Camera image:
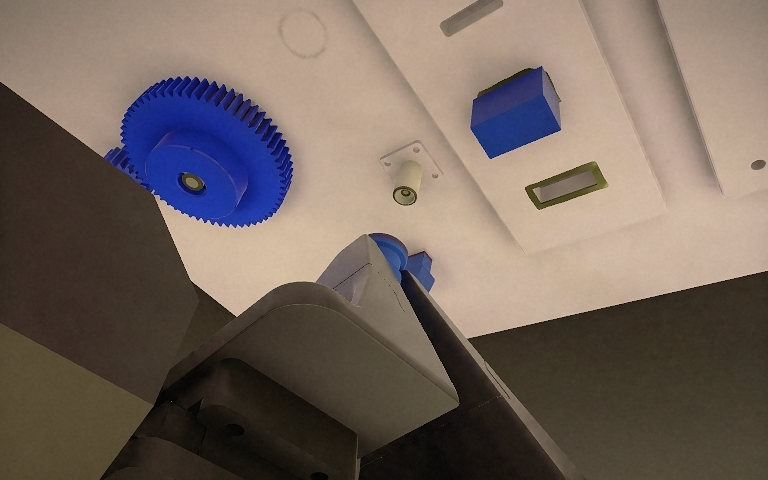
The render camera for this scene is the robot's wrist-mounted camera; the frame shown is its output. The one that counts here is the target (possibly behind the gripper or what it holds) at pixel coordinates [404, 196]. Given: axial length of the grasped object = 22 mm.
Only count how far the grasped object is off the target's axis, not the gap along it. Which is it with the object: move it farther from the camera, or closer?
Move it farther from the camera, 7.0 mm.
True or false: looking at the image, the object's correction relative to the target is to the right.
True
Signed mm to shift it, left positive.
-2.5 mm
